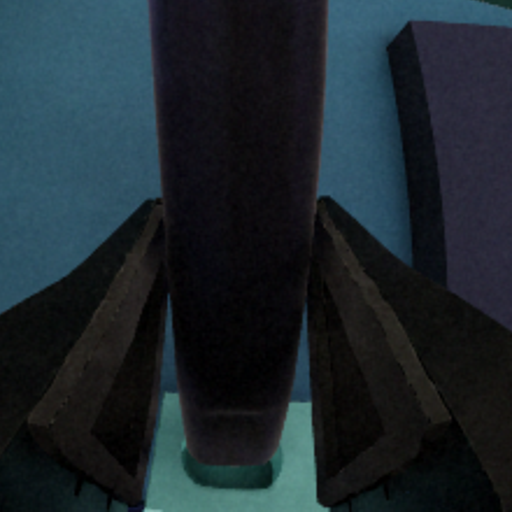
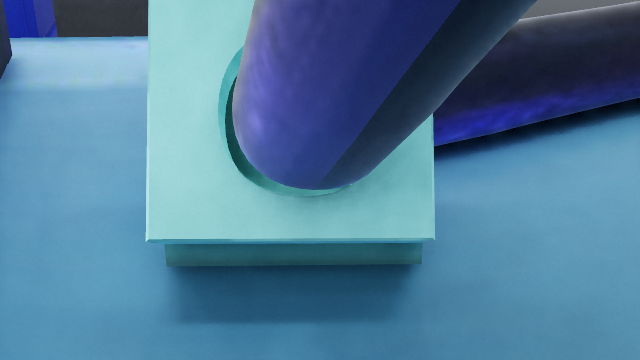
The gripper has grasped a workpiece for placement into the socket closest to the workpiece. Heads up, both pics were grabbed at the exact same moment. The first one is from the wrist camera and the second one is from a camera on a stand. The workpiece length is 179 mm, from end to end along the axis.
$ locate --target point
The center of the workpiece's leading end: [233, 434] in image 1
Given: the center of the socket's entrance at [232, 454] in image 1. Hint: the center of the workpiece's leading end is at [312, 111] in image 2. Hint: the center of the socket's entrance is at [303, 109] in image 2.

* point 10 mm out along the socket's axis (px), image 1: [237, 441]
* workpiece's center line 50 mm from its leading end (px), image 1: [236, 358]
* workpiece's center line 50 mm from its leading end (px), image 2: [362, 23]
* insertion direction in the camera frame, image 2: [0.00, 0.09, 1.00]
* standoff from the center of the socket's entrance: 11.3 mm
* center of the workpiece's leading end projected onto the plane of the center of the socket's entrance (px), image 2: [312, 120]
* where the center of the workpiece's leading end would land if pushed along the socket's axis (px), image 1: [227, 448]
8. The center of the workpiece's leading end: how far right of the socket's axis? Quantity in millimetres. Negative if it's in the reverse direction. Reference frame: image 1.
-2.5
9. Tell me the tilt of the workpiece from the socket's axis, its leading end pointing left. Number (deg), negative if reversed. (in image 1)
-7
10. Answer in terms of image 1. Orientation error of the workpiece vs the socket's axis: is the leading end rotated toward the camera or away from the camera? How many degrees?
away, 9°
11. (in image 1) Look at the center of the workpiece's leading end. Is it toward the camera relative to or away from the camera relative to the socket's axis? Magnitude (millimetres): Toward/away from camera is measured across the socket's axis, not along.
away, 1.8 mm
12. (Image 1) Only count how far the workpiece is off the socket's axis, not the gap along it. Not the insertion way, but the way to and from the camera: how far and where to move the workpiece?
1.8 mm closer to the camera
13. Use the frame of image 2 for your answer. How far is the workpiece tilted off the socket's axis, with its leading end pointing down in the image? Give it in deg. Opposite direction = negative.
6
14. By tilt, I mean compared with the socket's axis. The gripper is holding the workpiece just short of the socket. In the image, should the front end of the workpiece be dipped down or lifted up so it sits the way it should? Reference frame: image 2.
up
